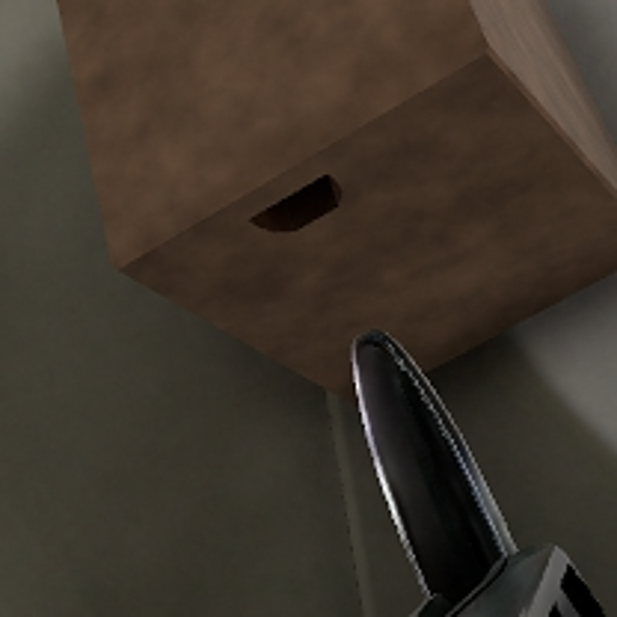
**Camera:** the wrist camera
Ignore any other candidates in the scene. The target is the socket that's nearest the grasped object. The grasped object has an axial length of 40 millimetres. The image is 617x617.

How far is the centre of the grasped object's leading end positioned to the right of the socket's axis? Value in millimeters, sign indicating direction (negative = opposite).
2.4
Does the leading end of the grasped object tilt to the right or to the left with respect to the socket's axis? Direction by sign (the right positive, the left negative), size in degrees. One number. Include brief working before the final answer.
Leading end at (373, 334)
10 mm back along its center line: (425, 454)
If it were straight, that would be at (410, 449)
The difference has a component of 12.8 px to the right
At about 13.45 px/mm, that's 12.8 / 13.45 = 1.0 mm
Its rear end leans asin(1.0 / 10) = 6° that way, so its leading end points to the left
Final answer: -6
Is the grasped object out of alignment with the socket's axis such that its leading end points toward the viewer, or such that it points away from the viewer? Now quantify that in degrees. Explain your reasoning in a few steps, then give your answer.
If it were straight, the grasped object would be seen about 62° from end-on
It's seen about 77° from end-on
Its rear end leans 77 - 62 = 15° away from the viewer, so its leading end points toward the viewer
Final answer: 15° toward
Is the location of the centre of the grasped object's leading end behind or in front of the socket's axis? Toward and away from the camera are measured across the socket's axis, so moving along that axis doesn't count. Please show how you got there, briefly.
Leading end at (373, 334), socket at (302, 208)
Gap along the axis ≈ 19.2 mm
Pushed straight in, it lands at (311, 145)
Its miss has a component of 57.5 px toward the viewer
Scale that way ≈ 6.52 px/mm
Offset = 57.5 / 6.52 = 8.8 mm
Final answer: in front
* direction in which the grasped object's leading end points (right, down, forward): [-0.39, -0.85, 0.34]
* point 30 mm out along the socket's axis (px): (397, 513)
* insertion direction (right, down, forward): [-0.28, -0.76, 0.58]
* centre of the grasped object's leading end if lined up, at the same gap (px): (359, 392)
